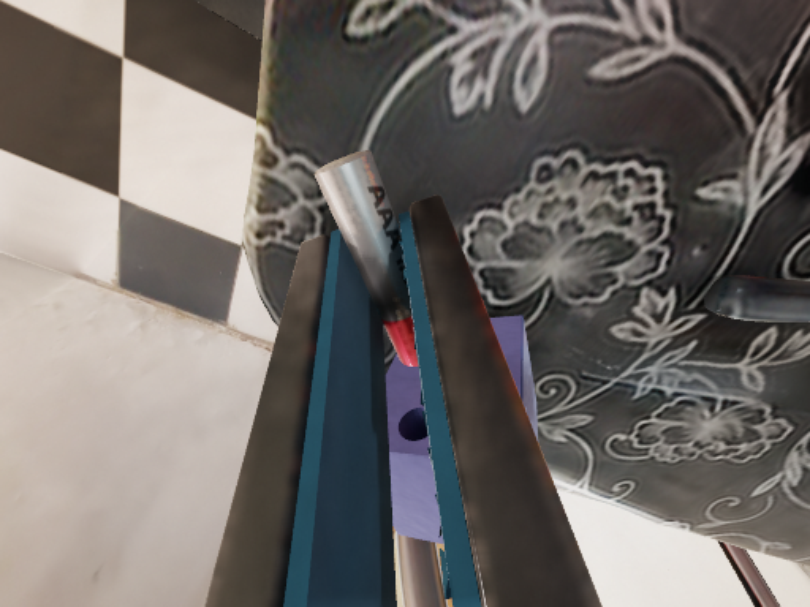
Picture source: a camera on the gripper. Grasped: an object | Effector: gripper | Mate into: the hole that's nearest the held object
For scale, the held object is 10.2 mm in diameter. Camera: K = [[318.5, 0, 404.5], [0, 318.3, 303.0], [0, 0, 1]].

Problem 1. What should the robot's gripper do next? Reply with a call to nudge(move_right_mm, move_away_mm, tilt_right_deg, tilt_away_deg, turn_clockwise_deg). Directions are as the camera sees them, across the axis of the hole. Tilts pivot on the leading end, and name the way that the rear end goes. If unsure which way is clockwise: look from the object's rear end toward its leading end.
nudge(-7.0, 2.3, 3, 2, 0)
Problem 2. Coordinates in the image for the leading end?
(422, 355)
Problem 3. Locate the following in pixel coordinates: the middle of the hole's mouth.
(417, 423)
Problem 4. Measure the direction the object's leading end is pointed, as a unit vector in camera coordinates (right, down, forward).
[0.33, 0.81, 0.48]
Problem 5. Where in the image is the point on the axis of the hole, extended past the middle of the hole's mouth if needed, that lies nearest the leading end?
(392, 360)
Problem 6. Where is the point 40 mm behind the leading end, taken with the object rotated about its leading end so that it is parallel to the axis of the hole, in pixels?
(361, 180)
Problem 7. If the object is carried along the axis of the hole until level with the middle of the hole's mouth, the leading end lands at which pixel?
(444, 419)
